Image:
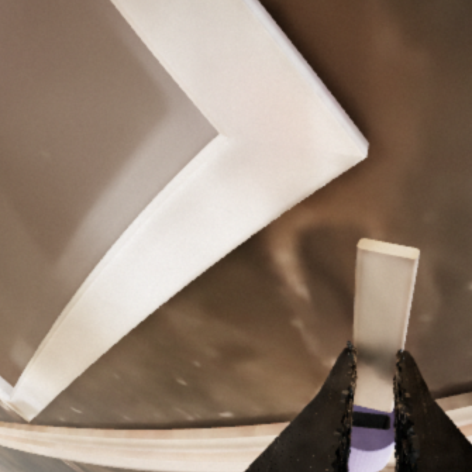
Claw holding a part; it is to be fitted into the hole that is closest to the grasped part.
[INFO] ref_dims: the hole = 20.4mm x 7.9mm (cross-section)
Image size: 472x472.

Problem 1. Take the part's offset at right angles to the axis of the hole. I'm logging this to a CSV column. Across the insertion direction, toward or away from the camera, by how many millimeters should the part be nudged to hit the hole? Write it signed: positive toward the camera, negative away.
-2.8
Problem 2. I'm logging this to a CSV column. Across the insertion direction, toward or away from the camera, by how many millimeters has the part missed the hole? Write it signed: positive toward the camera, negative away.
2.8
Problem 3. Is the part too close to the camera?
Yes.
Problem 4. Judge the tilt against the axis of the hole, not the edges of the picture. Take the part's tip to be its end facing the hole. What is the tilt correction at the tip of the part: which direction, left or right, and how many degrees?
Left, 5°
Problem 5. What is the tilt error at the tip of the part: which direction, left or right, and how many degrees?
Right, 5°
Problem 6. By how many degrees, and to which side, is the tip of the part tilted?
5° to the right
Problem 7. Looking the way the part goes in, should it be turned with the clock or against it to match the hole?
Against it
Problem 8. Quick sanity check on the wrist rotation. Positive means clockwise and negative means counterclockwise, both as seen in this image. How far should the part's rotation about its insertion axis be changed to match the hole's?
-11°
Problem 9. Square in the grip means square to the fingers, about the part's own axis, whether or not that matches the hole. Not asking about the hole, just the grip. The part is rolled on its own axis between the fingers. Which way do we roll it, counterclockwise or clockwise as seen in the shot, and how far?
Counterclockwise, 12°
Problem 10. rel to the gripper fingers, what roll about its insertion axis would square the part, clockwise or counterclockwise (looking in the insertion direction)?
counterclockwise
